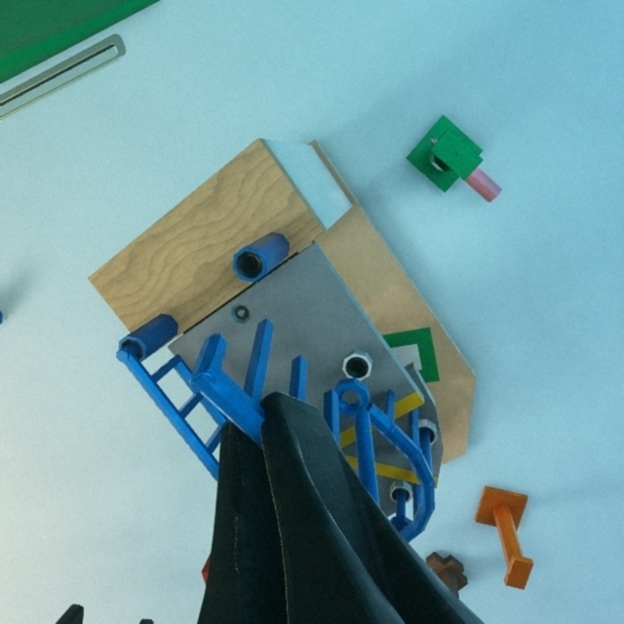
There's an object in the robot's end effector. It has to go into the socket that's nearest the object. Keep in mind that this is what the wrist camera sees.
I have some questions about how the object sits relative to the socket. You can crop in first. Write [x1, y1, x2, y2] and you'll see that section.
[280, 360, 450, 530]
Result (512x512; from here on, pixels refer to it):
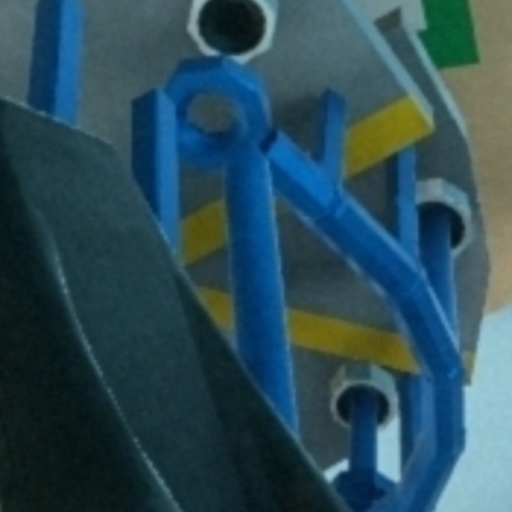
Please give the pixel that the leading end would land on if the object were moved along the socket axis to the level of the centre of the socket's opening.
(254, 82)
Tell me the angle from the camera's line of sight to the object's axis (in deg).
41 degrees
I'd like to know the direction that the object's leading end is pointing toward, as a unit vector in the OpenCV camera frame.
[0.02, -0.50, 0.87]
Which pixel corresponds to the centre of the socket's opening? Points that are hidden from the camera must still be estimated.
(209, 120)
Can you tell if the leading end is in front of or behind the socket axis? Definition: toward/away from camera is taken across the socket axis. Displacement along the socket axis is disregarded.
In front
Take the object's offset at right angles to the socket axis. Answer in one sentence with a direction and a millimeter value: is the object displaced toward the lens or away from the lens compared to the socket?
It is displaced 7 mm toward the lens.
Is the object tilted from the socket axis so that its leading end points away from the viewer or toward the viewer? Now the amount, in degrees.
Toward, 12 degrees
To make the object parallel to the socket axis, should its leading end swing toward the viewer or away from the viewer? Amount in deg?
Away, 12 degrees
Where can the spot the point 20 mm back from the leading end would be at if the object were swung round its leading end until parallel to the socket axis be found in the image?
(230, 226)
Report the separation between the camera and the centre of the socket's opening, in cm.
22.1 cm
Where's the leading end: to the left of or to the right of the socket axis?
Right
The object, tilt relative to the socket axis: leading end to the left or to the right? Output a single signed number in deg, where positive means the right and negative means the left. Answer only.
-10
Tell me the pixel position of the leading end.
(243, 146)
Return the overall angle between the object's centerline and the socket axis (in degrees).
15 degrees
